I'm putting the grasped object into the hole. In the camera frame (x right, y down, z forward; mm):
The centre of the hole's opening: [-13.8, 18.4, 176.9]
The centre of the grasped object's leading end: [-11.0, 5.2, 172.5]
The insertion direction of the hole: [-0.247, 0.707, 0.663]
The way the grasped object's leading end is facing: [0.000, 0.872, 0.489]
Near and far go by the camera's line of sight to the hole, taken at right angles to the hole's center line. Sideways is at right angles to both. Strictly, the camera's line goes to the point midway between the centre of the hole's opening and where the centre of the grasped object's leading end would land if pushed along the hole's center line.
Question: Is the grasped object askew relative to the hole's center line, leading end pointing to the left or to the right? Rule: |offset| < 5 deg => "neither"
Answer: Right
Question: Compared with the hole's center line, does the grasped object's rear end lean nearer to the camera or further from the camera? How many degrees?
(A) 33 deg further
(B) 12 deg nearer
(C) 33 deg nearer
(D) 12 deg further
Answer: D
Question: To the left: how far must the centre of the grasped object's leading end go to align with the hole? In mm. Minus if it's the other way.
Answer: -1
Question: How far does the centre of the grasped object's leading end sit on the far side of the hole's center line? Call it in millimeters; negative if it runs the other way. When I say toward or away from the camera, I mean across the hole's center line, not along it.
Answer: +6
